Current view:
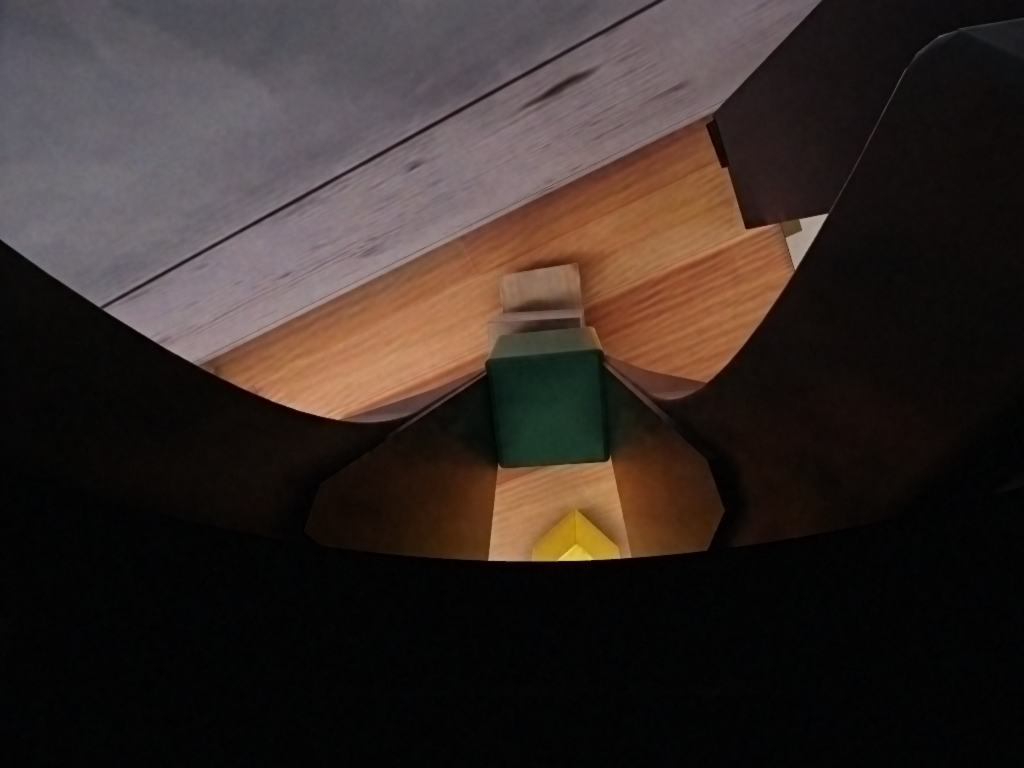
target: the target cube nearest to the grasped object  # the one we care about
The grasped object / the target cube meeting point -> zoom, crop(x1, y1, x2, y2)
crop(450, 250, 710, 510)
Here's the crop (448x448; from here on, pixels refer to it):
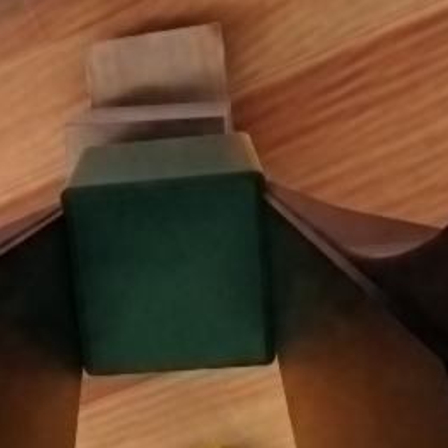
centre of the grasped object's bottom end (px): (172, 220)
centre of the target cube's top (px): (147, 203)
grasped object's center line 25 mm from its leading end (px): (170, 273)
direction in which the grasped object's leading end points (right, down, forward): [0.08, -0.32, 0.94]
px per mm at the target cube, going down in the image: 5.5
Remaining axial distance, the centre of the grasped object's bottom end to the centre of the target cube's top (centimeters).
Hard to tell from nearly end-on: probably 0 to 0.7 cm. A side view would settle it.
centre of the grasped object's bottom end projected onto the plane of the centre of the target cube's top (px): (172, 215)
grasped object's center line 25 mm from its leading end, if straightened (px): (165, 259)
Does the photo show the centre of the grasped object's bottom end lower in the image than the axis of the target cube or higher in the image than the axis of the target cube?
lower
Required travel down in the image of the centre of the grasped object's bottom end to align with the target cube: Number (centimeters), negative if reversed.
-0.2
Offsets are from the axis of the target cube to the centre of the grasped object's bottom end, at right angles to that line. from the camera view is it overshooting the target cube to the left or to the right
to the right
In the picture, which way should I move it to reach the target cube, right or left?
left
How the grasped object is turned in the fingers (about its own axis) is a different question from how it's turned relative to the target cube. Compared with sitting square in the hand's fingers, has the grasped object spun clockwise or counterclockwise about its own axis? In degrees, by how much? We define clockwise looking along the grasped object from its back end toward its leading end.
0 degrees
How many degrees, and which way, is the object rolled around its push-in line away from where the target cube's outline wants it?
2° counterclockwise.
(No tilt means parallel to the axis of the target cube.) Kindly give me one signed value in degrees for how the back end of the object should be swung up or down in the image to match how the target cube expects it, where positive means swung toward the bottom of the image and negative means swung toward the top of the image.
-5°
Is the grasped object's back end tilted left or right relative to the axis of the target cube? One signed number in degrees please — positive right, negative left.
2
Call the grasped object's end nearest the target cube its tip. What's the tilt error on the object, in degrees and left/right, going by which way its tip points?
2° left
